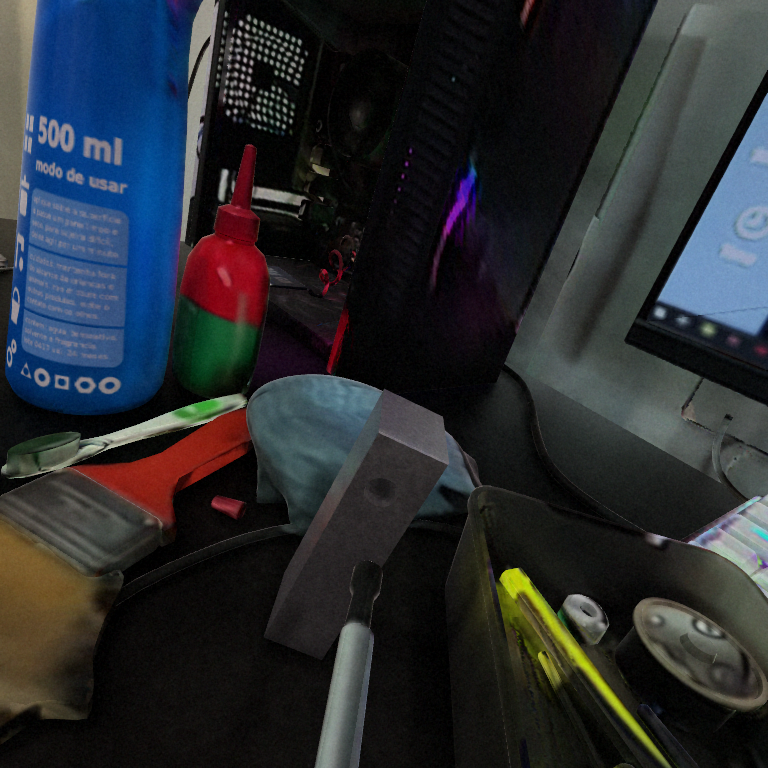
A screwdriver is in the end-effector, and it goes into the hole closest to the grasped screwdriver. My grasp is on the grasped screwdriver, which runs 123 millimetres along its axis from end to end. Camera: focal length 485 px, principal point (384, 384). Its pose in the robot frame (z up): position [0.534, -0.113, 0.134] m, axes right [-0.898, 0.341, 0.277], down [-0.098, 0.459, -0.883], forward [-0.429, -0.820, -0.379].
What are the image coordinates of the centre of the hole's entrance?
(381, 492)
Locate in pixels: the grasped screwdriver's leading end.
(368, 569)
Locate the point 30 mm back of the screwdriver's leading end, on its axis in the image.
(342, 732)
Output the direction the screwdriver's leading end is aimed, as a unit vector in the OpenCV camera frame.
[0.10, -0.45, 0.89]
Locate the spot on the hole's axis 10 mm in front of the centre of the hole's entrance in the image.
(378, 518)
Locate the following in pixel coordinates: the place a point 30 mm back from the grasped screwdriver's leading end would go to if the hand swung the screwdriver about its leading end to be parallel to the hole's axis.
(351, 722)
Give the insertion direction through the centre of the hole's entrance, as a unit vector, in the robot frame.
[-0.41, -0.91, 0.00]
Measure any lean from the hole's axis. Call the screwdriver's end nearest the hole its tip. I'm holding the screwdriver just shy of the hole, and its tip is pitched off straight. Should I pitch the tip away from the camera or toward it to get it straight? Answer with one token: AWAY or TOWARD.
AWAY
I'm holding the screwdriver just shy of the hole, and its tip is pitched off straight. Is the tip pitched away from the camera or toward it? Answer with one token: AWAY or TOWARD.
TOWARD
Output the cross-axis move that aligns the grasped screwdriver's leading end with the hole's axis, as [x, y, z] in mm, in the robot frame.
[-1.0, 0.4, 0.2]
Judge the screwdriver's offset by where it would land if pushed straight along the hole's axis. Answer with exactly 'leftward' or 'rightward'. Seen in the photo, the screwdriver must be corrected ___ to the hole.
rightward
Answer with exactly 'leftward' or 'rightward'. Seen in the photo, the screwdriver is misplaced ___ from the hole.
leftward
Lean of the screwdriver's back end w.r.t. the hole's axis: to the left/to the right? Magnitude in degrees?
left, 2°
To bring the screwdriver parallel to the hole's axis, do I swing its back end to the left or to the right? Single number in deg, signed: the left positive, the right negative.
-2
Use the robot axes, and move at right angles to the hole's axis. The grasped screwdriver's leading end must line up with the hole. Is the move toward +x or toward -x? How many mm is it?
-x, 1 mm
